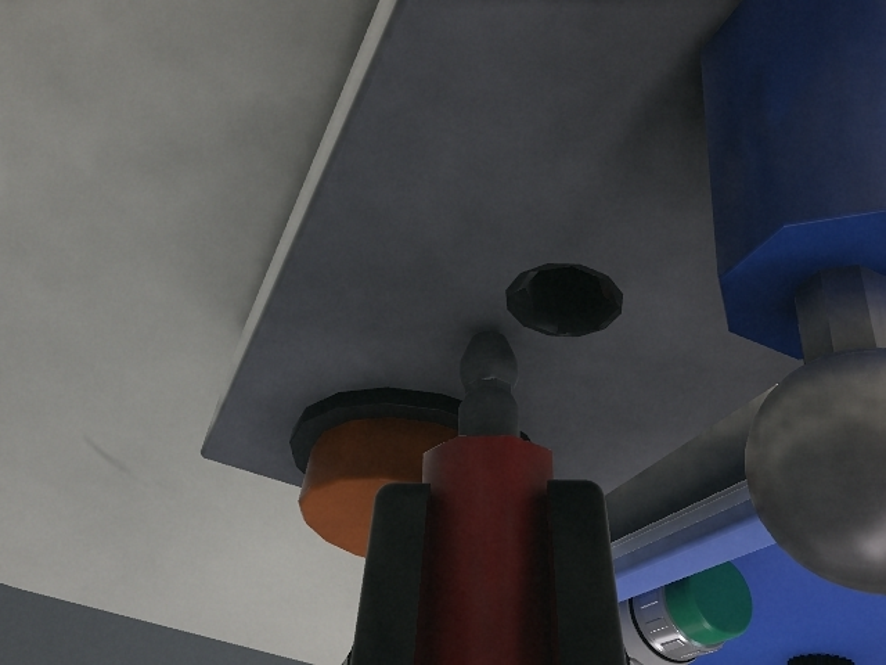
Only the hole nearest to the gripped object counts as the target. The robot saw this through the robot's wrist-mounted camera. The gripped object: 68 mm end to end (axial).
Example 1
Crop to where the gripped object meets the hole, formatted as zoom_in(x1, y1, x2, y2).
zoom_in(360, 220, 760, 620)
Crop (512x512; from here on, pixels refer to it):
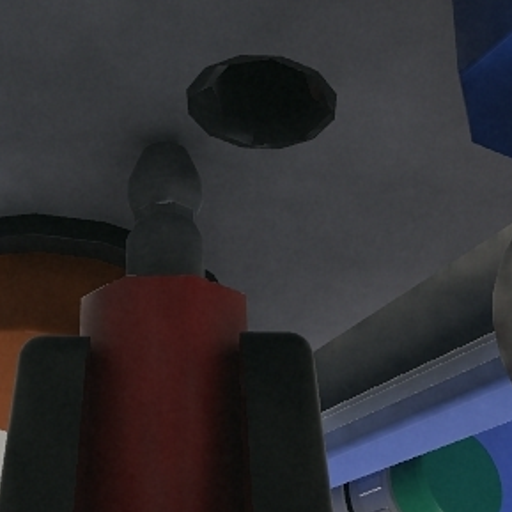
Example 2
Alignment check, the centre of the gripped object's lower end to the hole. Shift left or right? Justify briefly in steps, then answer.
Leading end at (164, 151), hole at (260, 104)
Gap along the axis ≈ 1.1 mm
Pushed straight in, it lands at (165, 143)
Its miss has a component of 90.7 px left
Scale that way ≈ 9.52 px/mm
Offset = 90.7 / 9.52 = 9.5 mm
Answer: Right
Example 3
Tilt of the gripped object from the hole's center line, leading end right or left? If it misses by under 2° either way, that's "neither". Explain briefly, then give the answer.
Leading end at (164, 151)
30 mm back along its center line: (165, 426)
If it were straight, that would be at (131, 413)
The difference has a component of 34.2 px right
At about 10.78 px/mm, that's 34.2 / 10.78 = 3.2 mm
Its tail end leans asin(3.2 / 30) = 6° that way, so its leading end points left
Answer: Left
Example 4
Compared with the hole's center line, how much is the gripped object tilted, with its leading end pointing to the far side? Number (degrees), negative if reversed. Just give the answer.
-5
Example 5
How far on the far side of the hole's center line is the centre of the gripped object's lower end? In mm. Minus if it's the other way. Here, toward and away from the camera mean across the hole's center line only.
8.3
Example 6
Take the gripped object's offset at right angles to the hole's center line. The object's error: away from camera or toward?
Away from the camera.
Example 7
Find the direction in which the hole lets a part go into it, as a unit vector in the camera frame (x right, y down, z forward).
[0.13, -0.80, 0.59]
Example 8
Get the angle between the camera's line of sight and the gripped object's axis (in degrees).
59°
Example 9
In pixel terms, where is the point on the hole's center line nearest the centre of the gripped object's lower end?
(260, 112)
